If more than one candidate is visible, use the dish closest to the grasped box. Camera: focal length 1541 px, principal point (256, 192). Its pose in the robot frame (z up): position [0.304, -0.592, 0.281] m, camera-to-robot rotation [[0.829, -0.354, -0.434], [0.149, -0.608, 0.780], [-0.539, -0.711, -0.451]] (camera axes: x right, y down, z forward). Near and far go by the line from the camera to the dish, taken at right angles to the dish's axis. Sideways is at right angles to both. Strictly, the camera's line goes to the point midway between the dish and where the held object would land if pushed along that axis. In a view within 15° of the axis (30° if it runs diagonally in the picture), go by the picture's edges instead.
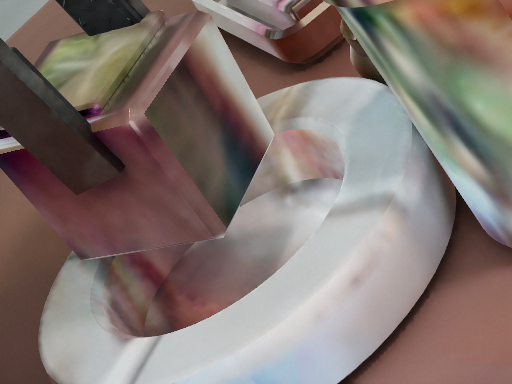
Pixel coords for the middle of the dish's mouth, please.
(215, 222)
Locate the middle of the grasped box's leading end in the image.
(180, 204)
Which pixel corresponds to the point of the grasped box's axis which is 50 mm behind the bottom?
(107, 95)
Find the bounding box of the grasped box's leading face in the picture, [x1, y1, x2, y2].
[84, 144, 276, 263]
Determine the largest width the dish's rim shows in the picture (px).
307 px
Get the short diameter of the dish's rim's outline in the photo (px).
138 px
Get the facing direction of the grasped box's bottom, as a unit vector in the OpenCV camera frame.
[0.47, 0.74, 0.48]
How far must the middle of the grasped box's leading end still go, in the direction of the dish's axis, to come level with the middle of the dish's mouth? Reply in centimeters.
1.16 cm
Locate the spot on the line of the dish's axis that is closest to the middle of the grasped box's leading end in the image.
(197, 199)
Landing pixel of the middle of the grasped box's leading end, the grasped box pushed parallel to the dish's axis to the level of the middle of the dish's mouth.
(198, 227)
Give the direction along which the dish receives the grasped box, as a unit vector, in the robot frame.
[0.00, 0.00, -1.00]
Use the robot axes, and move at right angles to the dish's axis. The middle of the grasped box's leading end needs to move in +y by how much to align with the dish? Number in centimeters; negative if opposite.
-0.17
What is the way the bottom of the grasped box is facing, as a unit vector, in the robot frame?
[-0.08, 0.00, -1.00]
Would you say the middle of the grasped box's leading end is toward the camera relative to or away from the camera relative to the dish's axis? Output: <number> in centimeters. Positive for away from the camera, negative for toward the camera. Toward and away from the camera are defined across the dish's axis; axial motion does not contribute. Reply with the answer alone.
+0.55
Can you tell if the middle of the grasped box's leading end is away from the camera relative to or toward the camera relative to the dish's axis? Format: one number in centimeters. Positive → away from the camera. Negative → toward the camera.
+0.55
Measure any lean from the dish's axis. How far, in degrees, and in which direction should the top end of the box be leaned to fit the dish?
4.1° to the left
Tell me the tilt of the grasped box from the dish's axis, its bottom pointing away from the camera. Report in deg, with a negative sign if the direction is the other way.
+2.3
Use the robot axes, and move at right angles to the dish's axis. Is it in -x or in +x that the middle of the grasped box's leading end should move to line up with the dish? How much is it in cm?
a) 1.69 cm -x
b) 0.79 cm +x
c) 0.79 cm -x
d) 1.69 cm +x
b
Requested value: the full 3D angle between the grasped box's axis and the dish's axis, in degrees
4.7°
